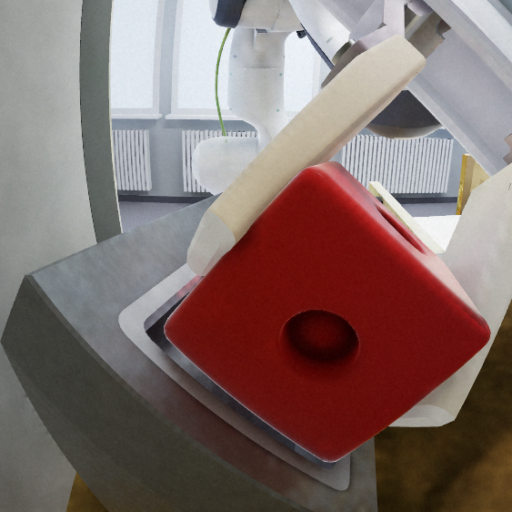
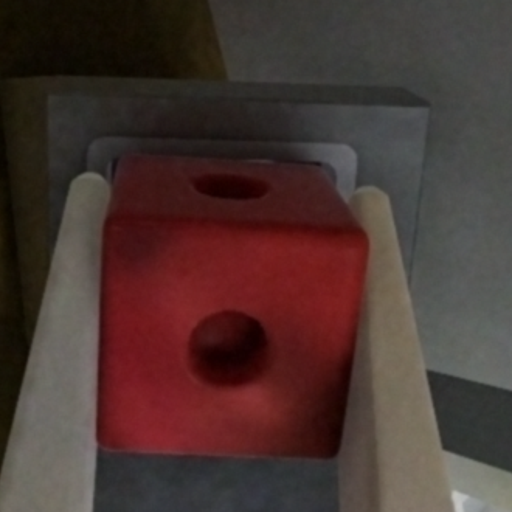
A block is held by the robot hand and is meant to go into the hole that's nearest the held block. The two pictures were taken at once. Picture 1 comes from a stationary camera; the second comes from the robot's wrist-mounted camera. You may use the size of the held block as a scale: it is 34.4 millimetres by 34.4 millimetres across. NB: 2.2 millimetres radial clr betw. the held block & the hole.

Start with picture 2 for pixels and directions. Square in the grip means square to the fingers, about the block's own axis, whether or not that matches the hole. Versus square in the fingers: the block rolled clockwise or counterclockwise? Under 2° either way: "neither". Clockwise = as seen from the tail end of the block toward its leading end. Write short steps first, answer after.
Across its leading end, its midline runs from (115, 247) to (312, 258)
Square in the fingers, that would run from (114, 248) to (312, 257)
So it's rolled about 1° clockwise
=> neither

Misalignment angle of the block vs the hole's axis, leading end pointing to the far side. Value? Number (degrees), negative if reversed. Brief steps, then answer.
Leading end at (214, 253)
30 mm back along its center line: (226, 334)
If it were straight, that would be at (227, 330)
The difference has a component of 3.6 px to the far side
At about 6.71 px/mm, that's 3.6 / 6.71 = 0.5 mm
Its tail end leans asin(0.5 / 30) = 1° that way, so its leading end points to the near side
=> -1

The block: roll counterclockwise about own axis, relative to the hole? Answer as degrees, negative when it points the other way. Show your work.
Across its leading end, its midline runs from (115, 247) to (312, 258)
Matched to the hole, that would run from (114, 250) to (313, 255)
So it's rolled about 2° clockwise
=> -2

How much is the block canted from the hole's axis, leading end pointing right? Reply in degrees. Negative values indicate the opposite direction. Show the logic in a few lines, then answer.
Leading end at (214, 253)
30 mm back along its center line: (226, 334)
If it were straight, that would be at (227, 330)
The difference has a component of 2.2 px left
At about 7.38 px/mm, that's 2.2 / 7.38 = 0.3 mm
Its tail end leans asin(0.3 / 30) = 1° that way, so its leading end points right
=> 1

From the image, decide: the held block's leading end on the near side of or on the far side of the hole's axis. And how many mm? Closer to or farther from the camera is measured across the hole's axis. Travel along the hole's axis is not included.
near side, 3.2 mm

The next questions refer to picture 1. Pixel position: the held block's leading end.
(267, 357)

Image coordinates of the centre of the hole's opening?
(264, 349)

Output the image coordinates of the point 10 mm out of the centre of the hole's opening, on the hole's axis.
(297, 319)

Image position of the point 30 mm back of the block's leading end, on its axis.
(381, 248)

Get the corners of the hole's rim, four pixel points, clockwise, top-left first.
(137, 326), (222, 252), (343, 356), (334, 474)

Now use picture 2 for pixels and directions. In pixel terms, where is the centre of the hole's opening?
(217, 267)

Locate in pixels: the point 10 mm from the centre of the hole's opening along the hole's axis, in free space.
(221, 290)

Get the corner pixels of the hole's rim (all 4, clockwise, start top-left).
(106, 155), (338, 162), (319, 370), (104, 366)

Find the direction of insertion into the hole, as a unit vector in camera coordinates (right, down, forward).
[-0.03, -0.28, 0.96]

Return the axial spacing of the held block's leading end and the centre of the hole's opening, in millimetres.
1.0 mm

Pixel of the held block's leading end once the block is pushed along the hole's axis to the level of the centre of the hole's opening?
(214, 250)

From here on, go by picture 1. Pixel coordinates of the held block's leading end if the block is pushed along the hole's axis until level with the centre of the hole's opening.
(264, 360)
